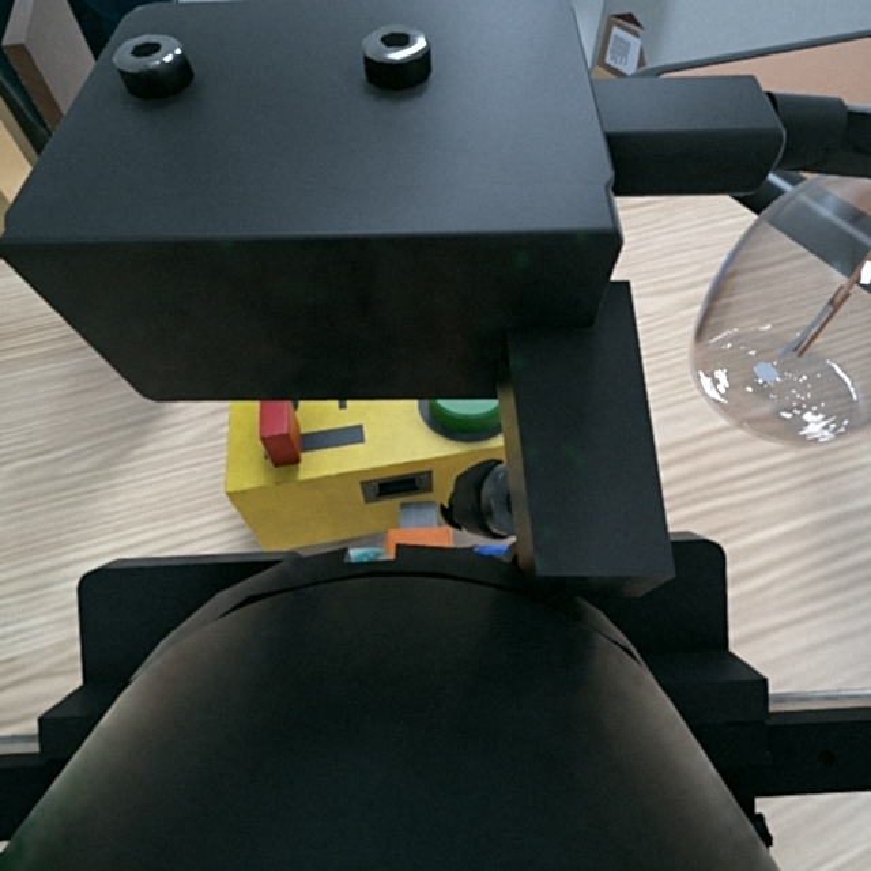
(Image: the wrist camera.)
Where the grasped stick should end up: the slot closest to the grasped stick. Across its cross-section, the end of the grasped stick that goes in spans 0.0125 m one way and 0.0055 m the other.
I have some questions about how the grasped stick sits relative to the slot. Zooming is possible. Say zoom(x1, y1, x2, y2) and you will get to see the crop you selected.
zoom(340, 440, 480, 580)
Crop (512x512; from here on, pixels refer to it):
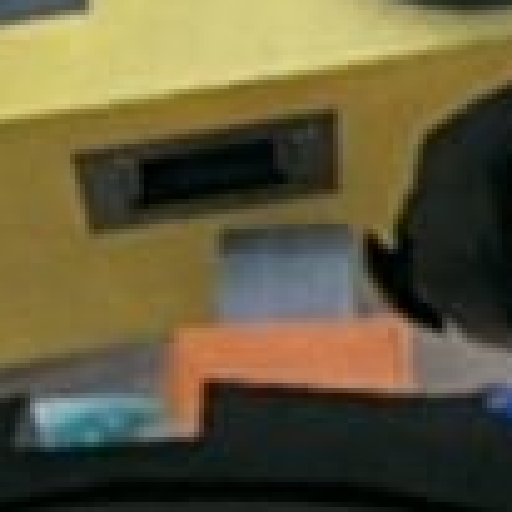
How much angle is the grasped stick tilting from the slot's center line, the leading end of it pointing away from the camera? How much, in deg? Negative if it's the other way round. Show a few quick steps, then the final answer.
If it were straight, the grasped stick would be seen about 61° from end-on
It's seen about 43° from end-on
Its tail end leans 61 - 43 = 18° closer to the camera, so its leading end points farther from the camera
=> 18
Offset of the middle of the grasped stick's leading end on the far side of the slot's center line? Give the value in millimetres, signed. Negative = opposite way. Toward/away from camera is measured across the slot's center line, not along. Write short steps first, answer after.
Leading end at [286, 241], slot at [210, 173]
Gap along the axis ≈ 5.9 mm
Pushed straight in, it lands at [275, 186]
Its miss has a component of 24.9 px farther from the camera
Scale that way ≈ 5.52 px/mm
Offset = 24.9 / 5.52 = 4.5 mm
=> 4.5
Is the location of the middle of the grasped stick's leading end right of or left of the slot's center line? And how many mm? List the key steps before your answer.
Leading end at [286, 241], slot at [210, 173]
Gap along the axis ≈ 5.9 mm
Pushed straight in, it lands at [275, 186]
Its miss has a component of 61.5 px right
Scale that way ≈ 10.81 px/mm
Offset = 61.5 / 10.81 = 5.7 mm
=> right, 5.7 mm
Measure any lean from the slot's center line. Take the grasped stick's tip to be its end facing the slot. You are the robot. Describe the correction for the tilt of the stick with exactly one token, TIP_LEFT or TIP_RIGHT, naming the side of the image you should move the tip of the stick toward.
TIP_LEFT
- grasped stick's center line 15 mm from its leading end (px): [288, 361]
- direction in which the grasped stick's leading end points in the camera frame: [-0.04, -0.57, 0.82]
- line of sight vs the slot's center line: 59°
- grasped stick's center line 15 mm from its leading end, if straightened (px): [315, 390]
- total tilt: 20°
